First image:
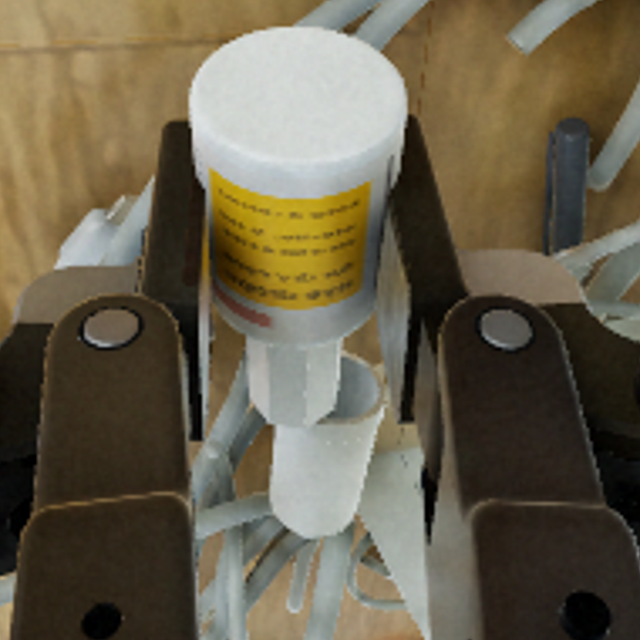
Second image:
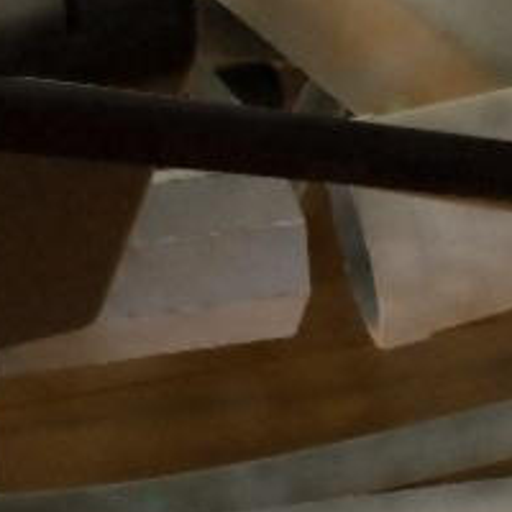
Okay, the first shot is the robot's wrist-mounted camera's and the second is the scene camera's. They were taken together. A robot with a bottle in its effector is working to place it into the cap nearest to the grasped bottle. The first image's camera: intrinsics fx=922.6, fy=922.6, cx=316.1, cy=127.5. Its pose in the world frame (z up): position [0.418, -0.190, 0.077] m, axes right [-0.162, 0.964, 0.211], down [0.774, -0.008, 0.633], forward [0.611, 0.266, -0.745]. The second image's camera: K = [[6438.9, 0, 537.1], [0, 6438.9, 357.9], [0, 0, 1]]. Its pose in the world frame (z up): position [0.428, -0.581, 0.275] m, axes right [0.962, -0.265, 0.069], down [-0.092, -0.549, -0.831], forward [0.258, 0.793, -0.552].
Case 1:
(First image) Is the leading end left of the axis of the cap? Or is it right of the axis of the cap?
left

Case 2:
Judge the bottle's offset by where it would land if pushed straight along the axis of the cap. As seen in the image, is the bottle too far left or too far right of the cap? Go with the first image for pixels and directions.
Too far left

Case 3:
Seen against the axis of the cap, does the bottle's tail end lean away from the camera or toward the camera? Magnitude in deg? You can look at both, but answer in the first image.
toward, 16 deg

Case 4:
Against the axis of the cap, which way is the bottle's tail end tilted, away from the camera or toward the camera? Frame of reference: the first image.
toward

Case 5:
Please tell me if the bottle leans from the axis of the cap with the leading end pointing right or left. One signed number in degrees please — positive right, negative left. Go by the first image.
+3

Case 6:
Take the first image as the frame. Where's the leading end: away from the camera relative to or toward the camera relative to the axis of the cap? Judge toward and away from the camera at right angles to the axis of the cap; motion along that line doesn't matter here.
toward

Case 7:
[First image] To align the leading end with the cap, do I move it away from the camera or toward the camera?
away

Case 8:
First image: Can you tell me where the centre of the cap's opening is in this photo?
(332, 385)

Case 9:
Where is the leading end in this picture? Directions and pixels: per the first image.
(294, 387)

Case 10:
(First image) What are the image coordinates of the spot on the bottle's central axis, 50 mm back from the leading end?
(297, 175)

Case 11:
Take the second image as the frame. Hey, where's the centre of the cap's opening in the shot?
(352, 238)

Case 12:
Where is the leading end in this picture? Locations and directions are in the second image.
(275, 246)

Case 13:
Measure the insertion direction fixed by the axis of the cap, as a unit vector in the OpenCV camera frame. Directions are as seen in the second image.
[0.96, -0.25, 0.15]

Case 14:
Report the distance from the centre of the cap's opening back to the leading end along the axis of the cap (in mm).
8 mm

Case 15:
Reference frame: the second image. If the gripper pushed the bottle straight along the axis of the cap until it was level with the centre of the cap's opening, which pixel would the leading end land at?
(367, 223)

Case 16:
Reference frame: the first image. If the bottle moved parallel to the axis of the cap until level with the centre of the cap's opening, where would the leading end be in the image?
(289, 423)

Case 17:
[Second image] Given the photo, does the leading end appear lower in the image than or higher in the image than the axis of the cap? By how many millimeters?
higher, 1 mm
